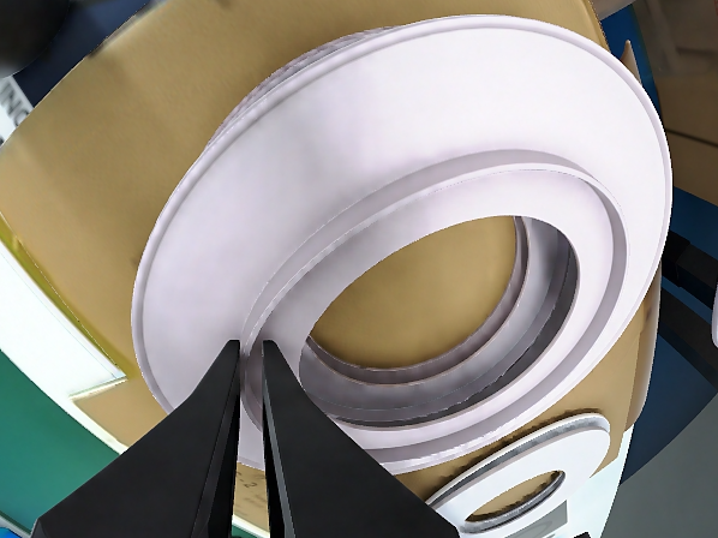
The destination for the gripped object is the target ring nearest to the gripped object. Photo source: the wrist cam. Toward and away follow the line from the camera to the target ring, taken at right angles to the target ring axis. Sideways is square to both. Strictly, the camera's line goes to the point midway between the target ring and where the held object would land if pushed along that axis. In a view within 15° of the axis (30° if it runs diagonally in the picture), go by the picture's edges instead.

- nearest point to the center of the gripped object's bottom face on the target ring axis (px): [456, 344]
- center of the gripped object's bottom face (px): [451, 346]
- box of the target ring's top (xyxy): [248, 120, 570, 423]
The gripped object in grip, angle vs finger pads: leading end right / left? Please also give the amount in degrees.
0°
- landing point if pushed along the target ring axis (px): [426, 306]
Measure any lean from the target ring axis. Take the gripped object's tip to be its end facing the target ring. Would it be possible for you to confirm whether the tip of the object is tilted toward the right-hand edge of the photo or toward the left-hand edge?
It is tilted toward the right-hand edge.
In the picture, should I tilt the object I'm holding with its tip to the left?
Yes
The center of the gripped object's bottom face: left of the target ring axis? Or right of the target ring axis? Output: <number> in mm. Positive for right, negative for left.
-2
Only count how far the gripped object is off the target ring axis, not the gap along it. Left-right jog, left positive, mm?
-2 mm
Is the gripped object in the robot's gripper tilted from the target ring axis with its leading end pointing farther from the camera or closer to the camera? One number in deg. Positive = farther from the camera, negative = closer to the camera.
-8
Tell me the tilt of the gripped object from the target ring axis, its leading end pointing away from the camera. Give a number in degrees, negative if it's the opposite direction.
-8
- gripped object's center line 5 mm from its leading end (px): [456, 357]
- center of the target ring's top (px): [432, 305]
